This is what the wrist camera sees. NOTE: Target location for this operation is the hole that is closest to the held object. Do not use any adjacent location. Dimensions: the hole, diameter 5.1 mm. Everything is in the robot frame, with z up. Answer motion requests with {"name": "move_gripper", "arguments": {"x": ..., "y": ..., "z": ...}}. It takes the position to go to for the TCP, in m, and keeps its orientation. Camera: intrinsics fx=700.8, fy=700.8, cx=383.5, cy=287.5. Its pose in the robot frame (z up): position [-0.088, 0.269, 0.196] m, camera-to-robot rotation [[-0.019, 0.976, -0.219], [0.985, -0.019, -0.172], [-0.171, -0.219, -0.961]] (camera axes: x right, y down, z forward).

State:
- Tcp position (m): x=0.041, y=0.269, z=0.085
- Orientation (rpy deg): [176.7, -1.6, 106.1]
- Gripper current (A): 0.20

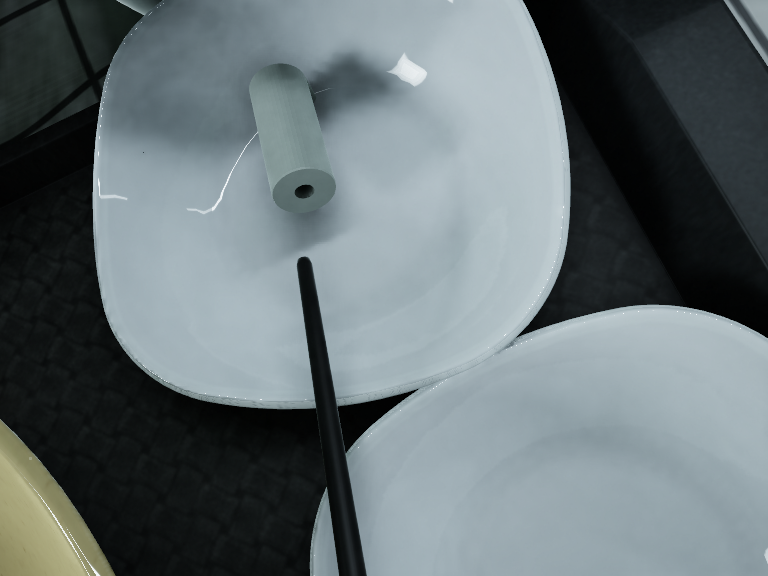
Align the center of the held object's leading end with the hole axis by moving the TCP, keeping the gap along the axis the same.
{"name": "move_gripper", "arguments": {"x": 0.040, "y": 0.273, "z": 0.084}}
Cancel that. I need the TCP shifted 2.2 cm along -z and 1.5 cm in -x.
{"name": "move_gripper", "arguments": {"x": 0.026, "y": 0.269, "z": 0.063}}
